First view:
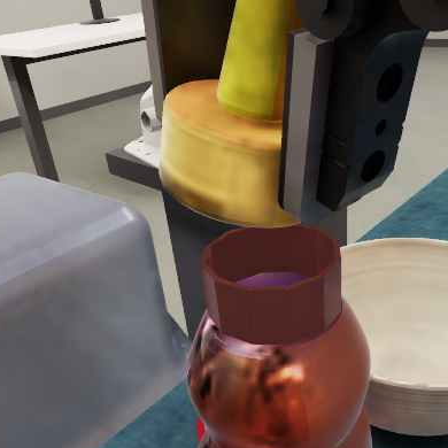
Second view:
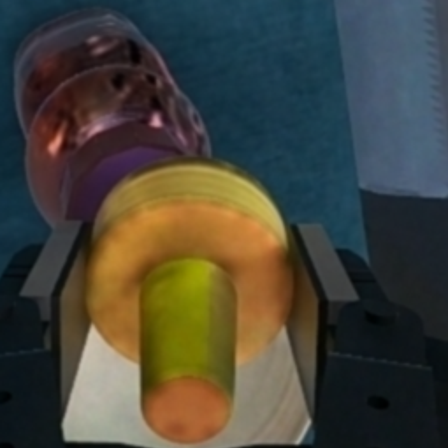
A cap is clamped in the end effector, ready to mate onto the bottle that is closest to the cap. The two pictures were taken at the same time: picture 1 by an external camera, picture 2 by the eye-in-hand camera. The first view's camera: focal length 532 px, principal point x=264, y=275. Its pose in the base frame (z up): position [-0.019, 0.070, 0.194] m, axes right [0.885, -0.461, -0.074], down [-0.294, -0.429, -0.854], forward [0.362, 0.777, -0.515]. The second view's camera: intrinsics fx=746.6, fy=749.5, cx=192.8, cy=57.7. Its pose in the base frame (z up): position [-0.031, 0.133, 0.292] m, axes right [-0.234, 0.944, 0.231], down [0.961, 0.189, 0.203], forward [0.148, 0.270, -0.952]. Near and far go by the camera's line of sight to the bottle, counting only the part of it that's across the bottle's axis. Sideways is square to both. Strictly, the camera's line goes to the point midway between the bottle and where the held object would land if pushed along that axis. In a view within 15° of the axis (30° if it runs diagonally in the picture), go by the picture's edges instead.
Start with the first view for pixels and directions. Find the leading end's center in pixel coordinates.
x=243, y=185
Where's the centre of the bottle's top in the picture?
x=270, y=252
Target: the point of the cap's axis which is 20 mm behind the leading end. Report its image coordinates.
x=258, y=105
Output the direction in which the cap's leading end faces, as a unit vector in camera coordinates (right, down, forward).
[-0.18, 0.80, 0.58]
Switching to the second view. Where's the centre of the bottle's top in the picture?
x=140, y=213
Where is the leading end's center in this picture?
x=189, y=238
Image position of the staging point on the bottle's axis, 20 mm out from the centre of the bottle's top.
x=156, y=252
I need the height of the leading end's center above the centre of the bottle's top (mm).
15.7 mm
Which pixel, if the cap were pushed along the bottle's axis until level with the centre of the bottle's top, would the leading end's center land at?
x=174, y=209
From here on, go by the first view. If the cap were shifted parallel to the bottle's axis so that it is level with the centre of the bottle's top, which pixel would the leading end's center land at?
x=249, y=242
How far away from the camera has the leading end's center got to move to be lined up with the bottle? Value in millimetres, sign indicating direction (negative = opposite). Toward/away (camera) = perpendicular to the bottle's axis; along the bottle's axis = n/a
-6.0
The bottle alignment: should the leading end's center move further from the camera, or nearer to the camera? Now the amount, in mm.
nearer, 6.0 mm
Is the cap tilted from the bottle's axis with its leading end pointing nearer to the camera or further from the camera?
further
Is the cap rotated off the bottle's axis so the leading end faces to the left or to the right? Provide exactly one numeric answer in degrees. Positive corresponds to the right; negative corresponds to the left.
-14.4
